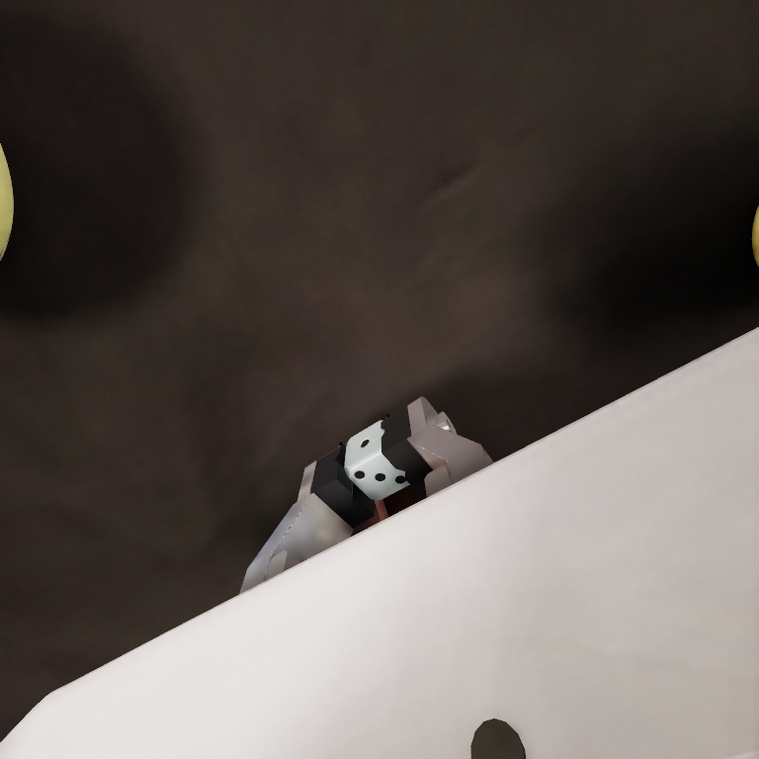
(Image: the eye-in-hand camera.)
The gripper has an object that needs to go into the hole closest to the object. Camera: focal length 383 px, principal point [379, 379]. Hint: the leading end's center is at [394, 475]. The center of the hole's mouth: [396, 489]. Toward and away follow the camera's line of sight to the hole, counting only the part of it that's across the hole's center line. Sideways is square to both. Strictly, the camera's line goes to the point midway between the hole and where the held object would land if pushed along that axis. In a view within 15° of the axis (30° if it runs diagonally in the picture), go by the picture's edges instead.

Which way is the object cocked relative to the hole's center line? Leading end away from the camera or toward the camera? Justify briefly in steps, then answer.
Leading end at [394, 475]
10 mm back along its center line: [376, 455]
If it were straight, that would be at [380, 459]
The difference has a component of 7.3 px away from the camera
At about 2.53 px/mm, that's 7.3 / 2.53 = 2.9 mm
Its rear end leans asin(2.9 / 10) = 17° that way, so its leading end points toward the camera
So: toward

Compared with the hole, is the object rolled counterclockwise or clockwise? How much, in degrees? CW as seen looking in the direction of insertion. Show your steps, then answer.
Across its leading end, its midline runs from [374, 486] to [416, 464]
Matched to the hole, that would run from [374, 489] to [415, 461]
So it's rolled about 9° clockwise
So: clockwise, 9°

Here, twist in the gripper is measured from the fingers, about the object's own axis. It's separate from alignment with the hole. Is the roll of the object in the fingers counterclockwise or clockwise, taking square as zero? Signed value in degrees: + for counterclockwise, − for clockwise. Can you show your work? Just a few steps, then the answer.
Across its leading end, its midline runs from [374, 486] to [416, 464]
Square in the fingers, that would run from [374, 486] to [416, 463]
So it's rolled about 1° clockwise
So: -1

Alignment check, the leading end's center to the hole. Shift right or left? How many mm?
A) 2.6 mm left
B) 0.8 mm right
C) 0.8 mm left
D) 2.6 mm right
A
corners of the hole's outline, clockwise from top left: [368, 482], [410, 457], [428, 498], [382, 524]
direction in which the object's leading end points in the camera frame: [0.58, 0.71, 0.39]
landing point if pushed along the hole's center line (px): [402, 483]
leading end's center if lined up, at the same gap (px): [388, 481]
